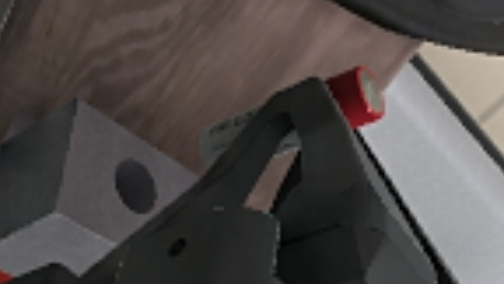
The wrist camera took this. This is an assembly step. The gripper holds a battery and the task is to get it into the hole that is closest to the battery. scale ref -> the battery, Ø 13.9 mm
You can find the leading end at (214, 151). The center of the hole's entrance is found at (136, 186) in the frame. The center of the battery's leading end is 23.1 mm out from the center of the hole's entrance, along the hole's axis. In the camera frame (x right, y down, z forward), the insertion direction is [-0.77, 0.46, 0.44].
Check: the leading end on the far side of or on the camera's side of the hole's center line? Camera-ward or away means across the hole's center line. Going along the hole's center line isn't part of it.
Far side

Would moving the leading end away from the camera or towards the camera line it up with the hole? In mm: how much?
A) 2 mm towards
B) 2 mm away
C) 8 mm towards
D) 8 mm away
C

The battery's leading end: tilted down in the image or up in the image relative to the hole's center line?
Up

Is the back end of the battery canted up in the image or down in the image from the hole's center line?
Down

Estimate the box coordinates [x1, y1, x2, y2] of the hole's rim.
[114, 159, 156, 214]

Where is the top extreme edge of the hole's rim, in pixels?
(123, 159)

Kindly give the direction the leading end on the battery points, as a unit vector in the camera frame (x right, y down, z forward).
[-0.81, 0.38, 0.46]

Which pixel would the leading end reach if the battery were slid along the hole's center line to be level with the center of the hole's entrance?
(154, 181)
